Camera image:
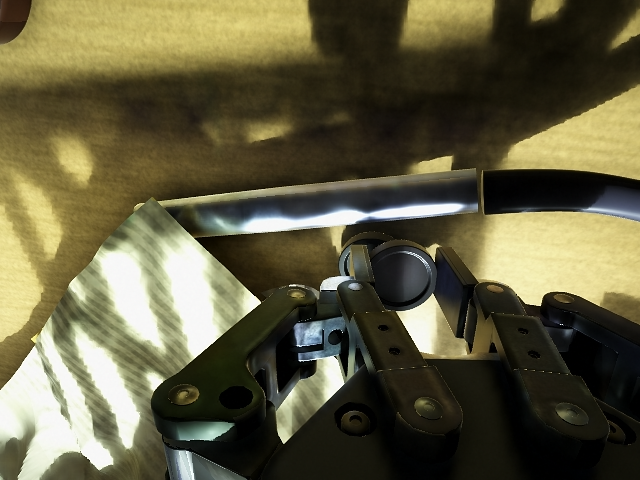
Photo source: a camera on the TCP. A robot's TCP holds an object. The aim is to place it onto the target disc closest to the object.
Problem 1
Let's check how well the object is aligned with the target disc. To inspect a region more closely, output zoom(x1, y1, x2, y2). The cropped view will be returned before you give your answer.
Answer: zoom(260, 150, 500, 390)
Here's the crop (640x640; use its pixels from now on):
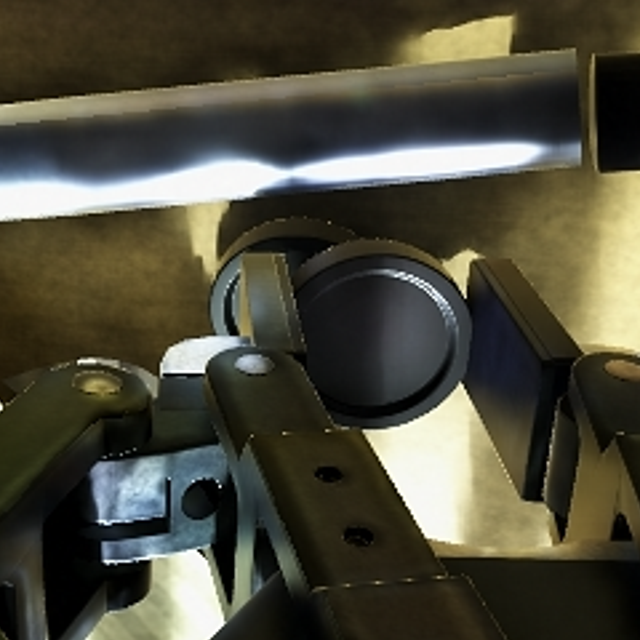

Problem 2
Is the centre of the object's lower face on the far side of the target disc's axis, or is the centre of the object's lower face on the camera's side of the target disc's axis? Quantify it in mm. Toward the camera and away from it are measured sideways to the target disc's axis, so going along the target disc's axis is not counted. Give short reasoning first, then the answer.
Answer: Leading end at (367, 327), target disc at (299, 316)
Gap along the axis ≈ 5.8 mm
Pushed straight on, it lands at (368, 308)
Its miss has a component of 16.6 px towards the camera
Scale that way ≈ 4.84 px/mm
Offset = 16.6 / 4.84 = 3.4 mm
Answer: Camera's side, 3.4 mm

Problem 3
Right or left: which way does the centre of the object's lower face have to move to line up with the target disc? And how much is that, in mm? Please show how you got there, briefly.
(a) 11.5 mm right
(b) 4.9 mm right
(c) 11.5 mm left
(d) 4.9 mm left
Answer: Leading end at (367, 327), target disc at (299, 316)
Gap along the axis ≈ 5.8 mm
Pushed straight on, it lands at (368, 308)
Its miss has a component of 67.9 px right
Scale that way ≈ 5.91 px/mm
Offset = 67.9 / 5.91 = 11.5 mm
Answer: c

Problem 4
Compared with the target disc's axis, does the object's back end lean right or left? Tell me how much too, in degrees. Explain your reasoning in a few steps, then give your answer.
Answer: Leading end at (367, 327)
10 mm back along its center line: (377, 356)
If it were straight, that would be at (364, 363)
The difference has a component of 12.0 px right
At about 6.52 px/mm, that's 12.0 / 6.52 = 1.8 mm
Its back end leans asin(1.8 / 10) = 10° that way, so its leading end points left
Answer: Right, 10 degrees

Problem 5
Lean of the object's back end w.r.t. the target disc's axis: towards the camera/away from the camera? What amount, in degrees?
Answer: Towards, 8 degrees

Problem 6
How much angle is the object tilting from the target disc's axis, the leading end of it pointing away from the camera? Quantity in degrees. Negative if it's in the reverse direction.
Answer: 8

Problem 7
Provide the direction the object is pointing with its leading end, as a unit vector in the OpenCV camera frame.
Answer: [0.02, -0.38, 0.92]
